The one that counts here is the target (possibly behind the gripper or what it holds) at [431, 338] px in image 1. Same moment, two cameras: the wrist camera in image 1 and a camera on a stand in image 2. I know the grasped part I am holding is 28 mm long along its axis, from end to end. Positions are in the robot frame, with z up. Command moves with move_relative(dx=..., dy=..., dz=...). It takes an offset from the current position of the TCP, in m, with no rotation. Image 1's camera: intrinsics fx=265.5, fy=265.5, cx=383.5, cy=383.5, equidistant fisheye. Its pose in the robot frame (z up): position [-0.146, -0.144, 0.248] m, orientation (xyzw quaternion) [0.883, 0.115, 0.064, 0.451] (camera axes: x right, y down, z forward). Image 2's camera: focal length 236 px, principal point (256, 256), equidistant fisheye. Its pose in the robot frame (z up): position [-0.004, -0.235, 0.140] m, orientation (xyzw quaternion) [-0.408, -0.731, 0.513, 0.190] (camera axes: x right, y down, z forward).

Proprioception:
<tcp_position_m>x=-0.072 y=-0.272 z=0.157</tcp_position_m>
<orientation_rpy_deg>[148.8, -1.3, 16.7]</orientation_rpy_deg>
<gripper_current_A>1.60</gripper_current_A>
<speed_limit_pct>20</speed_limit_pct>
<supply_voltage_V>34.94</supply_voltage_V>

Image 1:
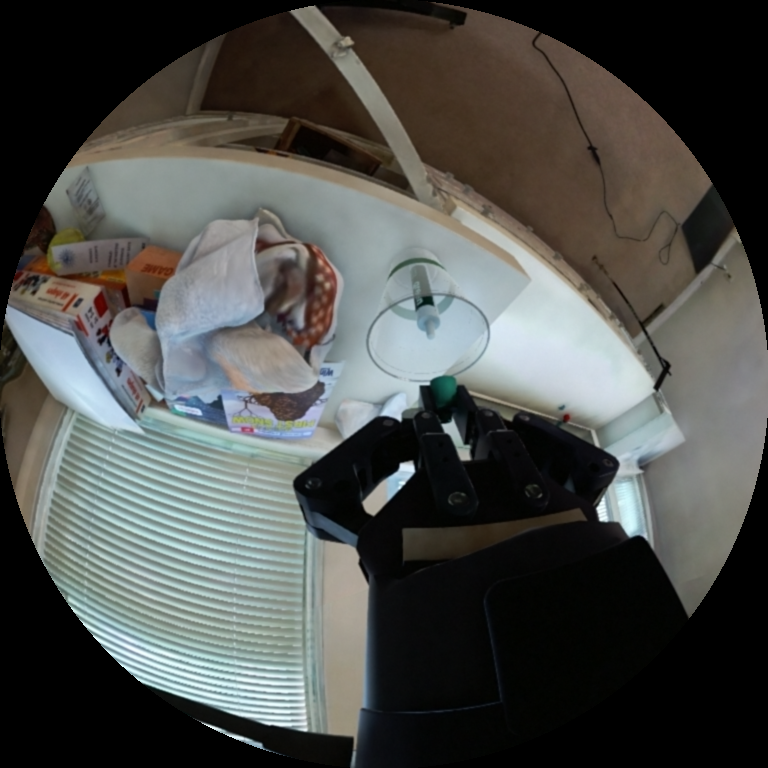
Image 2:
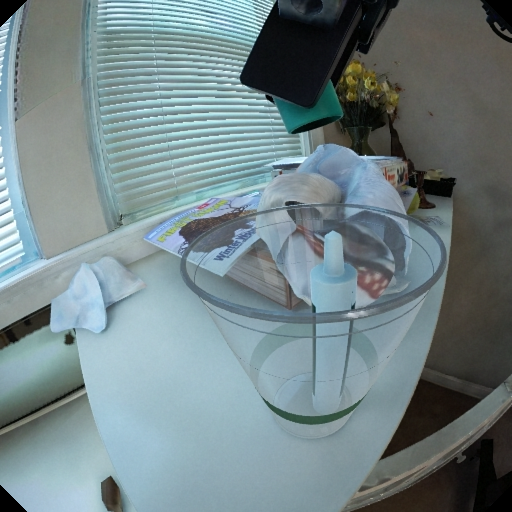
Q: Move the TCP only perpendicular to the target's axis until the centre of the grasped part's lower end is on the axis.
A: move_relative(dx=-0.004, dy=0.001, dz=0.000)
